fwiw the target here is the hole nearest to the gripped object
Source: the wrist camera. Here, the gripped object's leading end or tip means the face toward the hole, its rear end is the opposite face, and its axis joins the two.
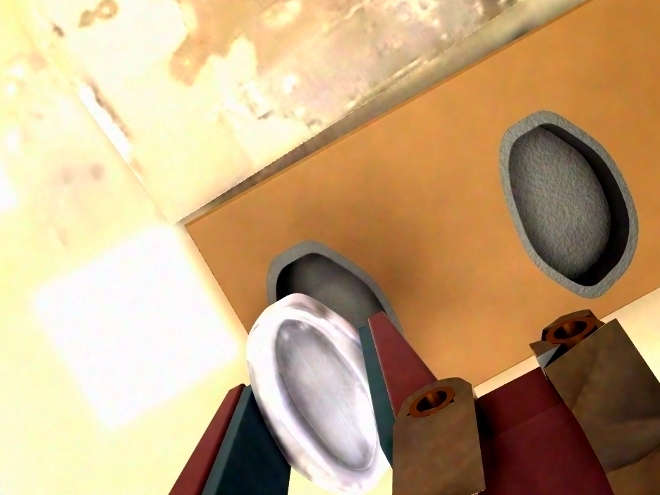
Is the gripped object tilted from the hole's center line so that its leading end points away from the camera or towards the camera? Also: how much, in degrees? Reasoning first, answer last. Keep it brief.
If it were straight, the gripped object would be seen about 22° from end-on
It's seen about 20° from end-on
Its rear end leans 22 - 20 = 2° towards the camera, so its leading end points away from the camera
Answer: away, 2°
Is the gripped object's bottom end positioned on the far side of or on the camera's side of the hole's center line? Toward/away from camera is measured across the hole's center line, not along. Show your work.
Leading end at (325, 380), hole at (338, 331)
Gap along the axis ≈ 22.7 mm
Pushed straight in, it lands at (326, 350)
Its miss has a component of 18.5 px away from the camera
Scale that way ≈ 3.35 px/mm
Offset = 18.5 / 3.35 = 5.5 mm
Answer: far side
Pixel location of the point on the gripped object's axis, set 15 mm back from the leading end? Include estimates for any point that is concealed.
(325, 403)
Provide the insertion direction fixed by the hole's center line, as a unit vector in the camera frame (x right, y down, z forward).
[-0.02, -0.10, 1.00]
